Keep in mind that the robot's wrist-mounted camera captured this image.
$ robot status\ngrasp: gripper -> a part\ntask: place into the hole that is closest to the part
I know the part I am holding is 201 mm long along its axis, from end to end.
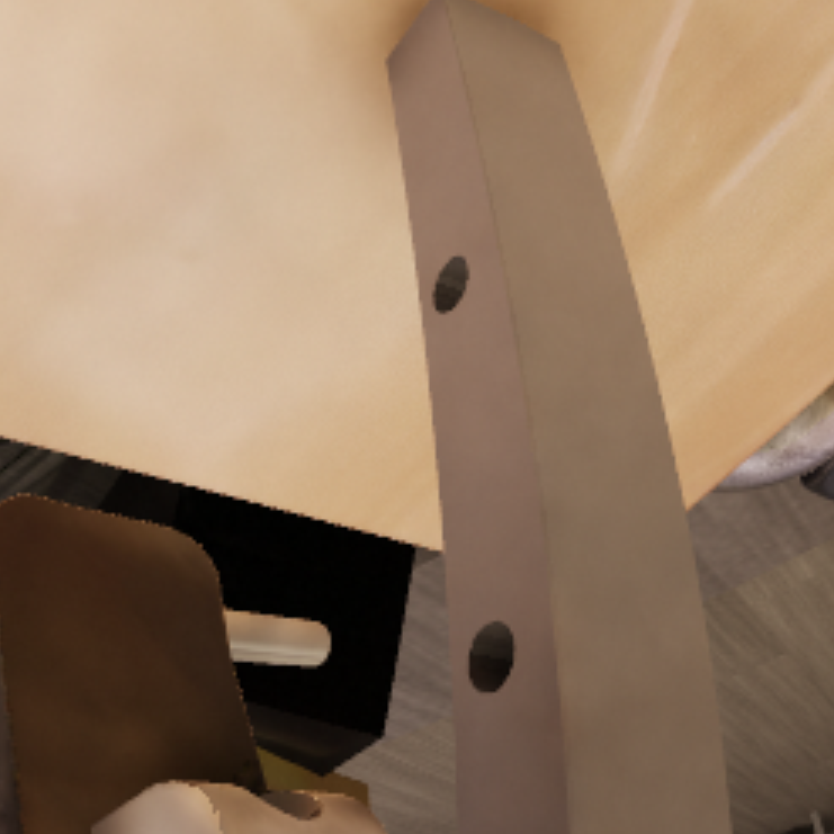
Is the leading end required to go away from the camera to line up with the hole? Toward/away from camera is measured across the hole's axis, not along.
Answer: Yes

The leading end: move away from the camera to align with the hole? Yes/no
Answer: Yes

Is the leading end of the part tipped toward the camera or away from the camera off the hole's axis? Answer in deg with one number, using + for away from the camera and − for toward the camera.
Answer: +18

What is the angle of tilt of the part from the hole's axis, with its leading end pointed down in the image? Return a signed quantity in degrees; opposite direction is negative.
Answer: -4

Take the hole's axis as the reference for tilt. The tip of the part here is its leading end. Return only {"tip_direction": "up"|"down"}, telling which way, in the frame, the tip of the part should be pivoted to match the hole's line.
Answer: {"tip_direction": "down"}

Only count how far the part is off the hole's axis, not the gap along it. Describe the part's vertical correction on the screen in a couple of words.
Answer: Move it up

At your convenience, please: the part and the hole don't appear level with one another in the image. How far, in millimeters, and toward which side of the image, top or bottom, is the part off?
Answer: Toward the bottom, 2.1 mm
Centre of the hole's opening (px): (490, 657)
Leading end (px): (317, 644)
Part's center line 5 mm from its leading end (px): (280, 640)
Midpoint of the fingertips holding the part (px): (54, 571)
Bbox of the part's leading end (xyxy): [301, 622, 333, 666]
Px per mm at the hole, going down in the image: 9.2
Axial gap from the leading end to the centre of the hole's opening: 22.3 mm
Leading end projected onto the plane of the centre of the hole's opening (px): (496, 677)
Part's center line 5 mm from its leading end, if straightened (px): (271, 635)
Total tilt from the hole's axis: 19°
